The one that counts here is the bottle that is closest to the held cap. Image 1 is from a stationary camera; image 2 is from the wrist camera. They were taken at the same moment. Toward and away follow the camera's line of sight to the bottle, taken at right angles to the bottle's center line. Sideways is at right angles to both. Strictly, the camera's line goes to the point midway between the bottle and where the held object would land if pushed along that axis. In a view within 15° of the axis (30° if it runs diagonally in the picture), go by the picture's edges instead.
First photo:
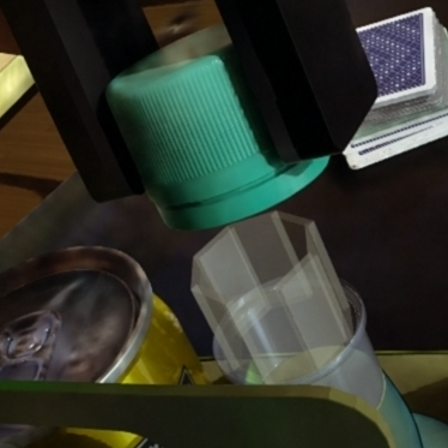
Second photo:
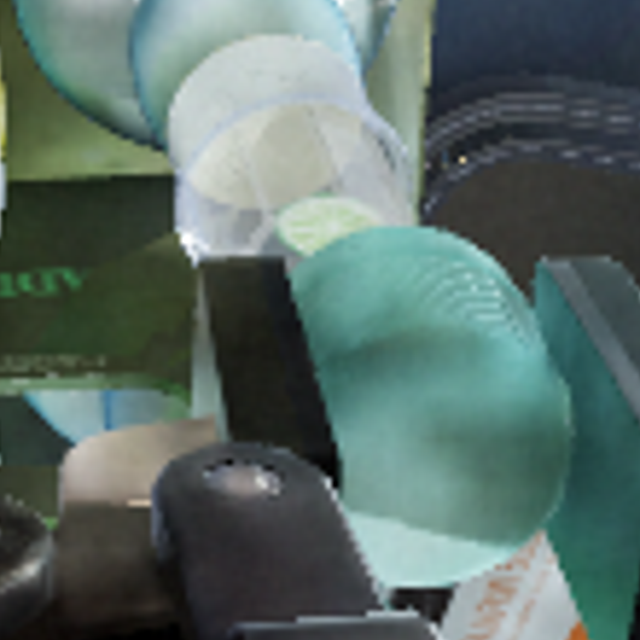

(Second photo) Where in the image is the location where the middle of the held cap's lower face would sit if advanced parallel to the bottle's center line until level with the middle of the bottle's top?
[361, 276]
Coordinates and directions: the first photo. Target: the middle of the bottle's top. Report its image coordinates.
[252, 255]
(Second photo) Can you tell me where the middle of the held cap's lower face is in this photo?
[390, 351]
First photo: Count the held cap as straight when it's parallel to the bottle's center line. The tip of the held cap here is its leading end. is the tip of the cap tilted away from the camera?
no
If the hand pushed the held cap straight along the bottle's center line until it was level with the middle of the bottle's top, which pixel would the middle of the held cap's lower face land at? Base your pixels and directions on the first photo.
[274, 249]
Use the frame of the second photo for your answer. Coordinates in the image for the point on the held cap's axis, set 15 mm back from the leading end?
[418, 429]
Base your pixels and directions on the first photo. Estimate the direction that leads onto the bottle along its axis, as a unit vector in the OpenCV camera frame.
[0.42, 0.78, 0.46]
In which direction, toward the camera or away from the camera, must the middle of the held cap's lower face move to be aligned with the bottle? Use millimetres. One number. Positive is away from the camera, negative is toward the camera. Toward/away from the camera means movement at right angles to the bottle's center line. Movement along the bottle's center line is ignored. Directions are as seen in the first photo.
0.9
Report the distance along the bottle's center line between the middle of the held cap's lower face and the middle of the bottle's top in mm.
11.8 mm
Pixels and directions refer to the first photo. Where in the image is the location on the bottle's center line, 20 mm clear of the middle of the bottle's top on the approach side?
[200, 146]
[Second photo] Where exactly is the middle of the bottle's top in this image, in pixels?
[326, 286]
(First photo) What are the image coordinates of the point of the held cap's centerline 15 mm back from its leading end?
[203, 90]
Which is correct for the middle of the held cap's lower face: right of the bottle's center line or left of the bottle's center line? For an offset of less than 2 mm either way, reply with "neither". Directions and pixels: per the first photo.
Right
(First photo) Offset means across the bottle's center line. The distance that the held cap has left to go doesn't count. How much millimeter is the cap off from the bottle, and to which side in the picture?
3.3 mm to the right
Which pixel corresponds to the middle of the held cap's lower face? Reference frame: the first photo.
[245, 186]
